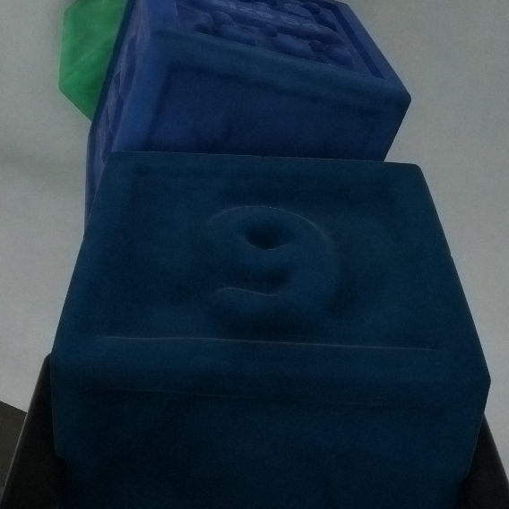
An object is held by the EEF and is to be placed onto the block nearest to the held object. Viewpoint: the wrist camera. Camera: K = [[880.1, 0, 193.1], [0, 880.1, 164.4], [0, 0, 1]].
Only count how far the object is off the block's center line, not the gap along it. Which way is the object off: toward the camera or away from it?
Away from the camera, 8.8 mm.
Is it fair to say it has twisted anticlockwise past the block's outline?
Yes
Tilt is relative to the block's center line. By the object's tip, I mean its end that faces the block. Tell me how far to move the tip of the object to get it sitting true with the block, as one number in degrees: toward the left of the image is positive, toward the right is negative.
8°
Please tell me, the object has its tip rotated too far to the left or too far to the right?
Too far to the right.
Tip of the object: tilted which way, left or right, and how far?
8° to the right
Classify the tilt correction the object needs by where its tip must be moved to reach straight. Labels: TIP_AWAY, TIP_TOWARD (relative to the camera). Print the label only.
TIP_TOWARD
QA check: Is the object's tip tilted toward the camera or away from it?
The tip is tilted 2° away from the camera.
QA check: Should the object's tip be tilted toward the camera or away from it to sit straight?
The tip should be tilted 2° toward the camera.
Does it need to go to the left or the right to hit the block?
right
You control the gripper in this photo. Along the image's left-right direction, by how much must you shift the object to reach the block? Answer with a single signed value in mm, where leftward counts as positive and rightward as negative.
-2.3 mm
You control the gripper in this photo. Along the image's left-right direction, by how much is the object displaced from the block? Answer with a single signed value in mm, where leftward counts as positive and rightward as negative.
+2.3 mm
